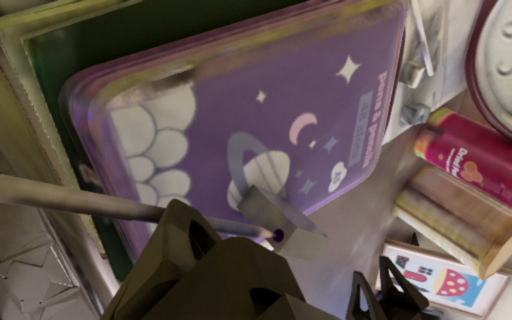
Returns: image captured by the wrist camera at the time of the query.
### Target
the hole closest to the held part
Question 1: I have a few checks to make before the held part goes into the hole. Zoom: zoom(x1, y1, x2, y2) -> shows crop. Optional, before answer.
zoom(220, 190, 320, 290)
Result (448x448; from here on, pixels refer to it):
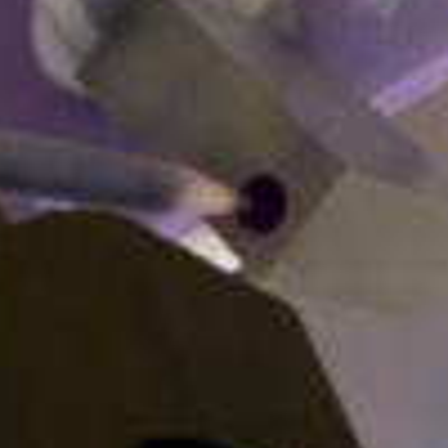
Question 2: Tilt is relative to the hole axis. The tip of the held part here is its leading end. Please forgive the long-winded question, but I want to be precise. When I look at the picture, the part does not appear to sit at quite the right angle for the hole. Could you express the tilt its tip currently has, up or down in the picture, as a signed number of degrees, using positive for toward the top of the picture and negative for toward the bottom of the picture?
+3°
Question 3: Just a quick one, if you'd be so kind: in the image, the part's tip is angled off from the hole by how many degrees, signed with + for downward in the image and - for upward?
-3°
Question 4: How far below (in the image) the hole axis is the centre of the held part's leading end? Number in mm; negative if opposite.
0.4
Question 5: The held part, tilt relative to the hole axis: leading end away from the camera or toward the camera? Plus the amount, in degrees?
Away, 7 deg
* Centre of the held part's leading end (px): [250, 204]
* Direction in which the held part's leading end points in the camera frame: [0.52, 0.25, 0.82]
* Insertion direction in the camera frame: [0.61, 0.31, 0.73]
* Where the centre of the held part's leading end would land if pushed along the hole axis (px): [261, 207]
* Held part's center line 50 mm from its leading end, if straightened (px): [13, 136]
